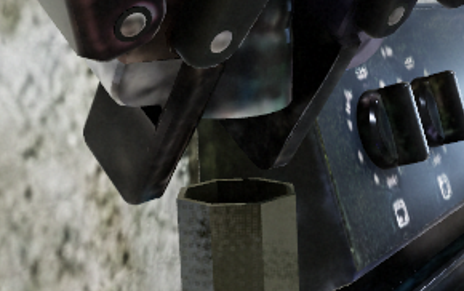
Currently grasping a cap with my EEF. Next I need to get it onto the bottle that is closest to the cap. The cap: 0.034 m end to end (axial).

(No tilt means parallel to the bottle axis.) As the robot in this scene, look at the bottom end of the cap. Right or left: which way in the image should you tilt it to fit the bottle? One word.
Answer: right
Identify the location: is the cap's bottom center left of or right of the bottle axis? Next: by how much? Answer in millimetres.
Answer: left, 3.4 mm
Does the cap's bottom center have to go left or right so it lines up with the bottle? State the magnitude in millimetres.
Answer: right, 3.4 mm
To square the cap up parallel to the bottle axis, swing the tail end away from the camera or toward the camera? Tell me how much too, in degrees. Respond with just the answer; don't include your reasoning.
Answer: away, 9°
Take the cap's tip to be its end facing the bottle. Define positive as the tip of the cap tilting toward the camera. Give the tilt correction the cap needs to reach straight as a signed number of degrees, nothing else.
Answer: 9
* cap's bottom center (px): (214, 97)
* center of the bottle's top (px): (235, 190)
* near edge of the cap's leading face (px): (213, 119)
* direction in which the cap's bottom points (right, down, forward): [0.00, 0.96, 0.28]
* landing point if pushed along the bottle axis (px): (219, 193)
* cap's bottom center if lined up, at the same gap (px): (231, 95)
